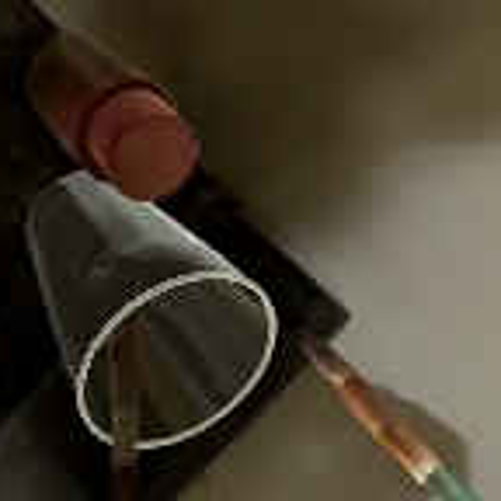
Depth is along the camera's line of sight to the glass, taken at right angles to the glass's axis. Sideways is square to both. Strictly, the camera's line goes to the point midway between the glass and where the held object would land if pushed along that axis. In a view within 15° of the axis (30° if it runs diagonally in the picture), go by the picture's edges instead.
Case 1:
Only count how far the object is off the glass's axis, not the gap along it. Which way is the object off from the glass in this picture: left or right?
right
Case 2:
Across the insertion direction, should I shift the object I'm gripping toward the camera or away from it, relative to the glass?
I should shift it away from the camera.
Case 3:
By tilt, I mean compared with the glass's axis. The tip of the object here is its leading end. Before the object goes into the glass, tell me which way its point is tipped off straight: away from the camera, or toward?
Toward
